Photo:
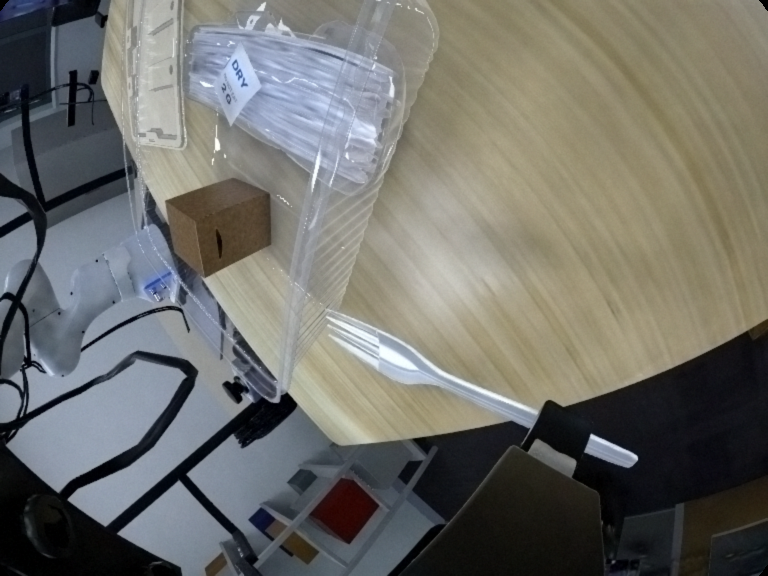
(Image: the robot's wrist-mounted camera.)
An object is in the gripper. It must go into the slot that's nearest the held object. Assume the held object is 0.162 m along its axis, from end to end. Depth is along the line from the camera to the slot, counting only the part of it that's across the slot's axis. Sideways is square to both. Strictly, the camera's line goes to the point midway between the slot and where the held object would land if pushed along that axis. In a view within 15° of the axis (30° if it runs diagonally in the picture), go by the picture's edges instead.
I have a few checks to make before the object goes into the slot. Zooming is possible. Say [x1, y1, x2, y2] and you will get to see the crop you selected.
[110, 120, 530, 540]
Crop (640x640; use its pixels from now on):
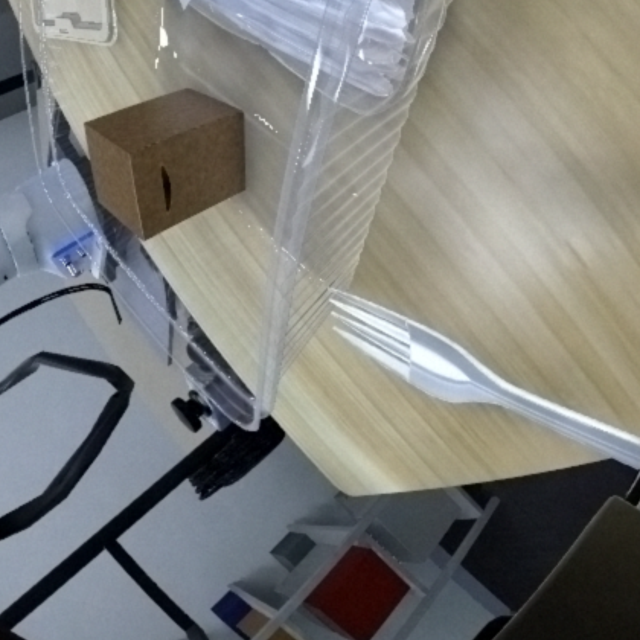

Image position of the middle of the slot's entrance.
x=167, y=188

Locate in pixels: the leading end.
x=330, y=306

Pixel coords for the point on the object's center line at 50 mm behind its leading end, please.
x=448, y=368

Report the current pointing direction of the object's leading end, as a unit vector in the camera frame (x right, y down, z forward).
[-0.79, -0.31, 0.52]

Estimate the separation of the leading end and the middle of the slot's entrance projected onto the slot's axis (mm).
126 mm

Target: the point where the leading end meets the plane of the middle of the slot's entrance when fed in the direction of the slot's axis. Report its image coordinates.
x=143, y=181

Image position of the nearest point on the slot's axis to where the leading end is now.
x=352, y=307

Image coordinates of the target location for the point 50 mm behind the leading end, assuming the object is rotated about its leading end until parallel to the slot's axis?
x=451, y=380

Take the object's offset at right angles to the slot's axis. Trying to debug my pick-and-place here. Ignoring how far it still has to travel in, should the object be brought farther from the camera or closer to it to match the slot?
Farther

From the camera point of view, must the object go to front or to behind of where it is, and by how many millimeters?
To behind, 16 mm

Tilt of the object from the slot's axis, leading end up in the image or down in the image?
down

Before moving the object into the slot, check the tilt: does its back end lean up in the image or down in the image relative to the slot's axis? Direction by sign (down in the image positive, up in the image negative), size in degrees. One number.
-3.2

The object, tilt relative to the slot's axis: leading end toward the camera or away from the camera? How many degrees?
away, 11.3°
